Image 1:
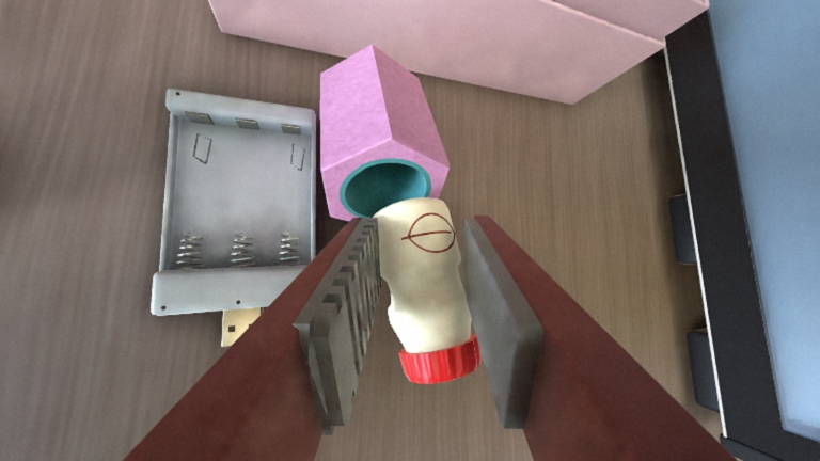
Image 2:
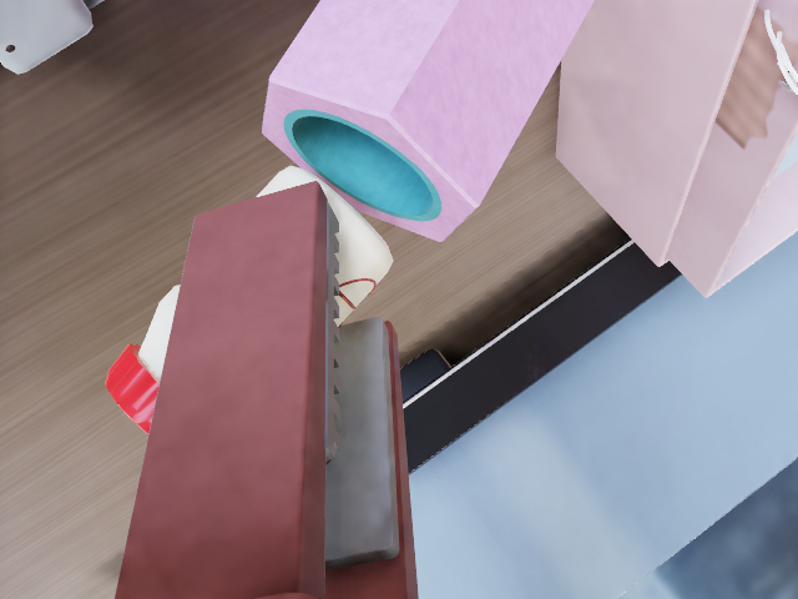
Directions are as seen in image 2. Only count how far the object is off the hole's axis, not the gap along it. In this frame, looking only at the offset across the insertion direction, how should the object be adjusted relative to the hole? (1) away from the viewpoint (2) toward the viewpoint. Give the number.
2
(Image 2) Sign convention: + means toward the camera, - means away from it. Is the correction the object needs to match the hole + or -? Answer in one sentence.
The correction is +.
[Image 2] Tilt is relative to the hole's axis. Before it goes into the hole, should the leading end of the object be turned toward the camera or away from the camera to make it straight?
away
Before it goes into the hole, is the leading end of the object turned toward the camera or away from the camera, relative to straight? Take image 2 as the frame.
toward
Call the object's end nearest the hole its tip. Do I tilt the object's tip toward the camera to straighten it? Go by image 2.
No.
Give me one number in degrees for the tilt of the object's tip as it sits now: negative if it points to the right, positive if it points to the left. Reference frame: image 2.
-11.2°
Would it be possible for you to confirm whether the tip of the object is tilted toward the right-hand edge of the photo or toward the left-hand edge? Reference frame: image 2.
It is tilted toward the right-hand edge.
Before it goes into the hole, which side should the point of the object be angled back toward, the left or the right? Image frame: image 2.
It should be angled back toward the left.
